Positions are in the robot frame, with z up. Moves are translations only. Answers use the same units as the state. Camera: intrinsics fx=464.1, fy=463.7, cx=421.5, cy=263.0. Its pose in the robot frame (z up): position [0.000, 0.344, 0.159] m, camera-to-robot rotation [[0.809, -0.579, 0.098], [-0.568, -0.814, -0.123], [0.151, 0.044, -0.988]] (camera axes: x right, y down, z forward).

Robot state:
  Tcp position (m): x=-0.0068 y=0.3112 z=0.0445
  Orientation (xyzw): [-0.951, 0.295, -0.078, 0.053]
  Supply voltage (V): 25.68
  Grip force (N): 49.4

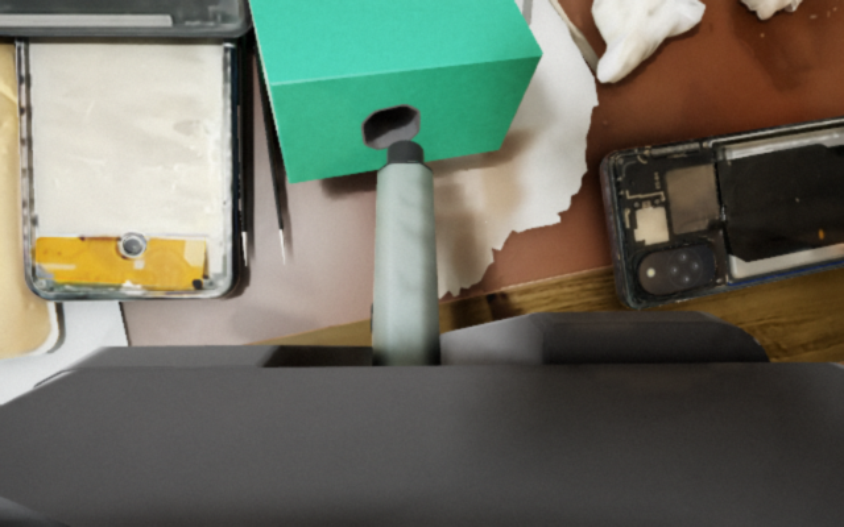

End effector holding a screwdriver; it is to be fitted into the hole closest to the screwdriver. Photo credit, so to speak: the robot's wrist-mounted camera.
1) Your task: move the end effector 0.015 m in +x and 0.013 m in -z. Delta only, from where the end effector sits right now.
x=0.0150 y=0.0000 z=-0.0130
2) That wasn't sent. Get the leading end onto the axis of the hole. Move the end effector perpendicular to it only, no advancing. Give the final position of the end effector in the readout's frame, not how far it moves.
x=-0.0084 y=0.3106 z=0.0423
